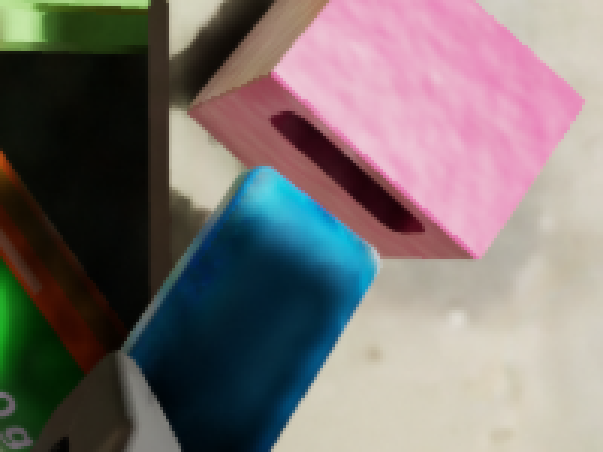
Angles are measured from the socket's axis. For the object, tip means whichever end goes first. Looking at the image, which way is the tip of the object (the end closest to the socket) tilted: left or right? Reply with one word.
left
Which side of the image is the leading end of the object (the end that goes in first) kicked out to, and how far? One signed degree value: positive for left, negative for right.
4°
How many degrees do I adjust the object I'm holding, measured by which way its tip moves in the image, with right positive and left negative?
4°
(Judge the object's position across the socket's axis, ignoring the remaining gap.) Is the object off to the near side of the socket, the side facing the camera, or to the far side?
near
